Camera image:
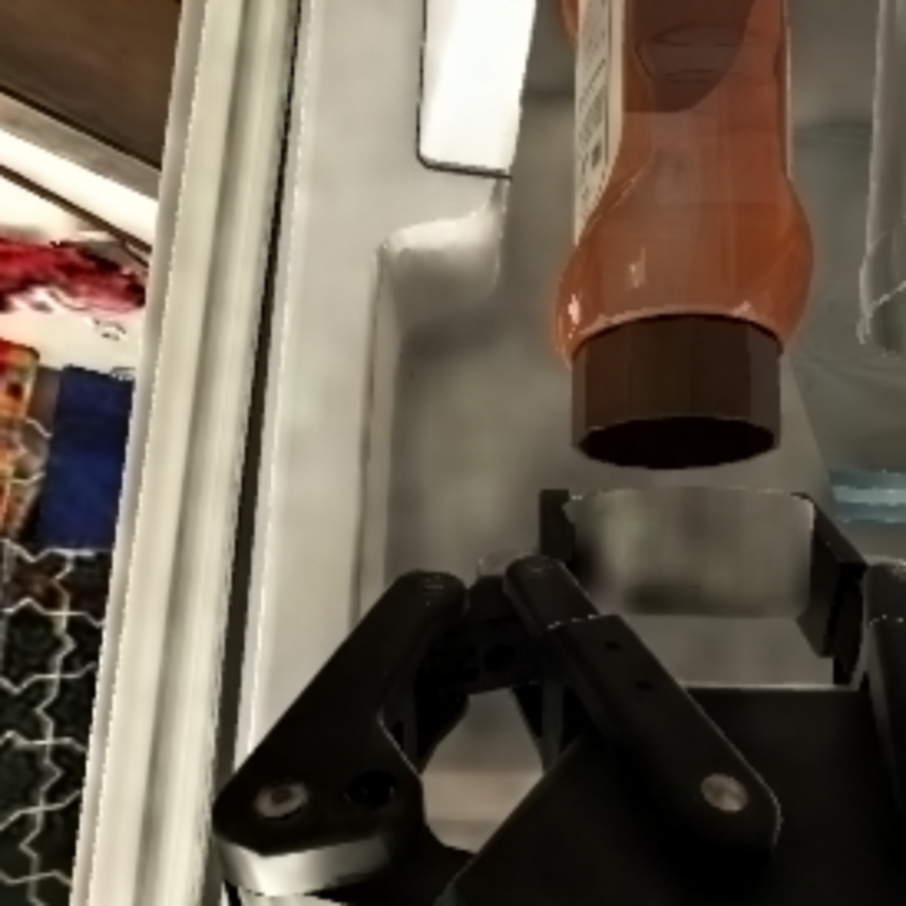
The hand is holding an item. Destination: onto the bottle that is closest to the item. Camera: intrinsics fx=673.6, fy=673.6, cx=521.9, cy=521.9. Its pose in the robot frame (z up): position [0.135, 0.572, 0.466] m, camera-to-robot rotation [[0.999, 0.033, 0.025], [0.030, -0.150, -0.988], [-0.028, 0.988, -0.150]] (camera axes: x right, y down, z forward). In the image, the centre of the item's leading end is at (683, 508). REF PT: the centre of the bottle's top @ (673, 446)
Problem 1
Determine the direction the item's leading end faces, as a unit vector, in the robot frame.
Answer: [0.01, 0.01, -1.00]
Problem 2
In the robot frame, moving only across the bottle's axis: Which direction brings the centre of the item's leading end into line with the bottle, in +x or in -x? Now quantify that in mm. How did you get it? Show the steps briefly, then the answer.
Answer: Move right ≈ -2.1 mm, along [0.97, 0.25, 0.00]
Move away from the camera ≈ 2.5 mm, along [0.25, -0.97, 0.00]
x: -2.1 × 0.97 + 2.5 × 0.25 = -1.4 mm
Final answer: -x, 1.4 mm
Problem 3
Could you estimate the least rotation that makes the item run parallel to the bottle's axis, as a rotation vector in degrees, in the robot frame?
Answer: [-1, 1, 0]
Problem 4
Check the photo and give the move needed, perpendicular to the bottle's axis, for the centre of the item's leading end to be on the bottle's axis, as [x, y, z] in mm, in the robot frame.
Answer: [-1.4, -2.9, 0.0]
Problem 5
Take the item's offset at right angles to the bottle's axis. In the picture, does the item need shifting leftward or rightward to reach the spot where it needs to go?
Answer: It needs shifting leftward.
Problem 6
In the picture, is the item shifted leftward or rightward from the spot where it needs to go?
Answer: It's shifted rightward.
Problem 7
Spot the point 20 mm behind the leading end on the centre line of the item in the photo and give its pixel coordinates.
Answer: (682, 597)
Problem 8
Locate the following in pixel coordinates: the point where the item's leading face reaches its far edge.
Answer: (682, 525)
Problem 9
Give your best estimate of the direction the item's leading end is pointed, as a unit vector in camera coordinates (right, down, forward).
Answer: [0.04, -0.99, 0.14]
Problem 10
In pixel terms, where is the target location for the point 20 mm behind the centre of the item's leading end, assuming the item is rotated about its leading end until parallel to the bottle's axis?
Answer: (683, 597)
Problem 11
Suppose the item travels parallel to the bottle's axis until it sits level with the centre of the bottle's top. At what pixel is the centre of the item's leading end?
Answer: (682, 443)
